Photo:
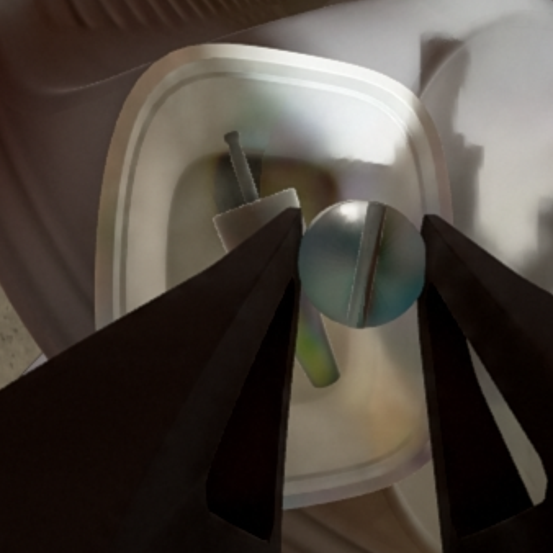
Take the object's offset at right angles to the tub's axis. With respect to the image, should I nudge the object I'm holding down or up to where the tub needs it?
down
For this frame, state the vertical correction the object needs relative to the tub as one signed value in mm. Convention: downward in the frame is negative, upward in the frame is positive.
-1.2 mm
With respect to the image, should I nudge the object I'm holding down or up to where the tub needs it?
down
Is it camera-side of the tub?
No.
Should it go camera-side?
Yes.
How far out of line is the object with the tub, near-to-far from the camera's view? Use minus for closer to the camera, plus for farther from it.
+14.0 mm
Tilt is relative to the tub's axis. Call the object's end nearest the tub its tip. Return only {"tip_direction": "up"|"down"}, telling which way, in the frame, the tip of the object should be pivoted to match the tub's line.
{"tip_direction": "down"}
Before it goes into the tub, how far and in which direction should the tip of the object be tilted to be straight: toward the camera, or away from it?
18° toward the camera
